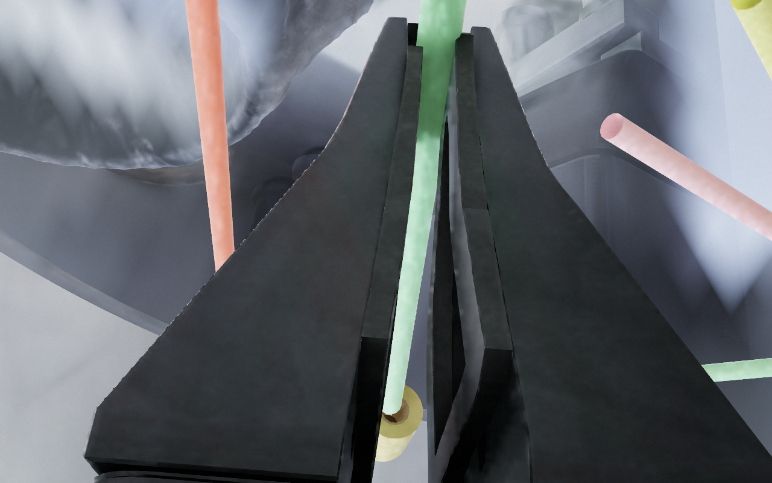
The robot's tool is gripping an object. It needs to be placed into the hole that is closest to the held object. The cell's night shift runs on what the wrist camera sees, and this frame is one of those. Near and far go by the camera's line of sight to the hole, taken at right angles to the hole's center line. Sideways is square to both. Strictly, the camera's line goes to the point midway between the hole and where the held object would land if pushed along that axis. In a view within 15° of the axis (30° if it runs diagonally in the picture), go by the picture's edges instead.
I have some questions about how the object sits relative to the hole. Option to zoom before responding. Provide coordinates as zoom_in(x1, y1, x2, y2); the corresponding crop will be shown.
zoom_in(330, 350, 430, 450)
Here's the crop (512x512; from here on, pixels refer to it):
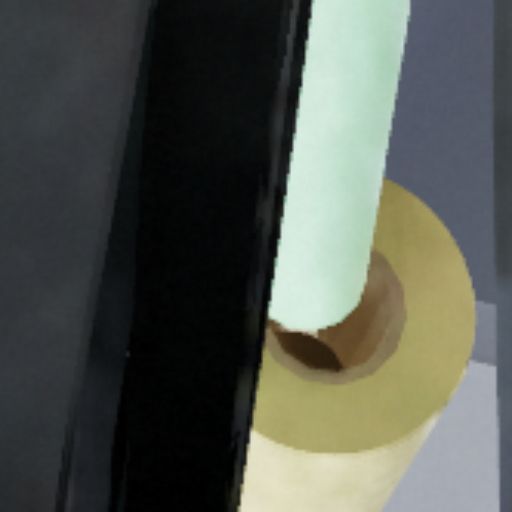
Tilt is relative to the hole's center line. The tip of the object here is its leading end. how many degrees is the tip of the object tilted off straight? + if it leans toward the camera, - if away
+4°
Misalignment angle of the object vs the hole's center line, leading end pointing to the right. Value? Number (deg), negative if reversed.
7
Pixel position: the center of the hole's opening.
(329, 307)
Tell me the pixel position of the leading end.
(306, 274)
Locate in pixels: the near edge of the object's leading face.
(281, 325)
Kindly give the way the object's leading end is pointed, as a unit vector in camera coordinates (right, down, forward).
[-0.05, 0.53, 0.85]
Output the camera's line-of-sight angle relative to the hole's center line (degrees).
17 degrees
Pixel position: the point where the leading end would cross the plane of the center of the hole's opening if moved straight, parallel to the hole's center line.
(295, 299)
